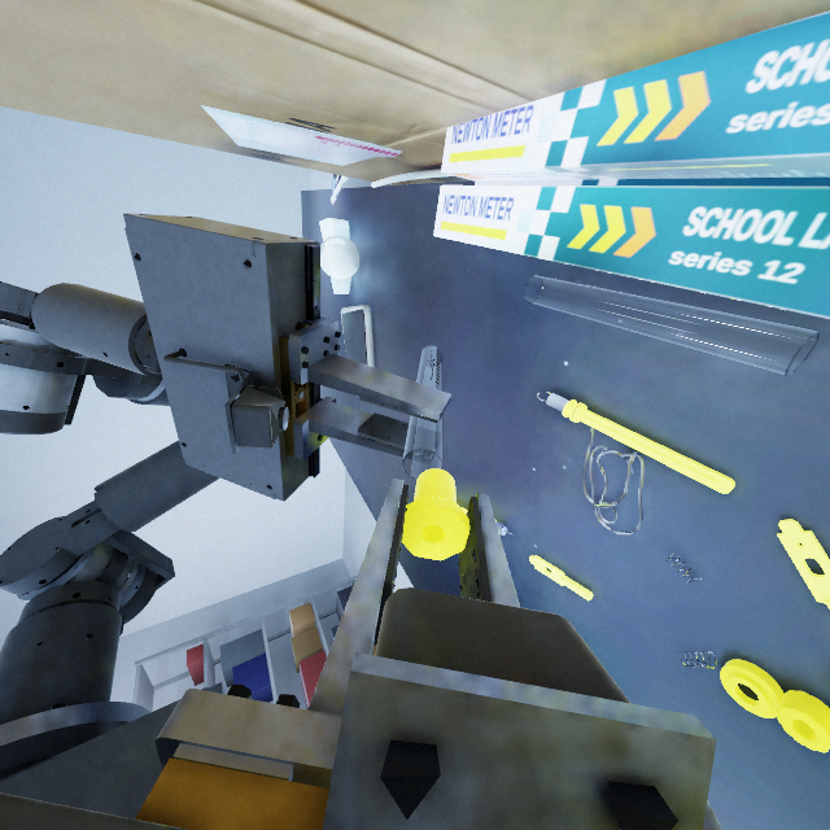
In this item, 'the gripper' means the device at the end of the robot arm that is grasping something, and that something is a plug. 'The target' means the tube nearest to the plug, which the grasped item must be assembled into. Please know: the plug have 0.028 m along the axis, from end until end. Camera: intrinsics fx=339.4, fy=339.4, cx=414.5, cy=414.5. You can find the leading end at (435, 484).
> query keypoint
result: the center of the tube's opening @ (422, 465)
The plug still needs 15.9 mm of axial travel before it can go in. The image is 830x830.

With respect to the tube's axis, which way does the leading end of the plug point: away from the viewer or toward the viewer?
Away
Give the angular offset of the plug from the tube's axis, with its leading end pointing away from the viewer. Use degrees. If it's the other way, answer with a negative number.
6
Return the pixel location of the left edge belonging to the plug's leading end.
(416, 483)
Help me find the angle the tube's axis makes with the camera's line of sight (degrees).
39°
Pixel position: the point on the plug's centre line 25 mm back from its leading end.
(433, 526)
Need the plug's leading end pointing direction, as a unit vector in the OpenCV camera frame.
[0.08, -0.40, 0.91]
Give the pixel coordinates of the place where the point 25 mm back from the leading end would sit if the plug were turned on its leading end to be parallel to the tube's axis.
(434, 532)
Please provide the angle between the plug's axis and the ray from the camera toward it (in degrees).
35°
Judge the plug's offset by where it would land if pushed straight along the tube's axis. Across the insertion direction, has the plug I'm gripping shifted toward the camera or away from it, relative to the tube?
It has shifted toward the camera.
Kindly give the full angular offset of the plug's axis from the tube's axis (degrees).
6°
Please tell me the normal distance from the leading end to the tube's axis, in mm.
7.1 mm
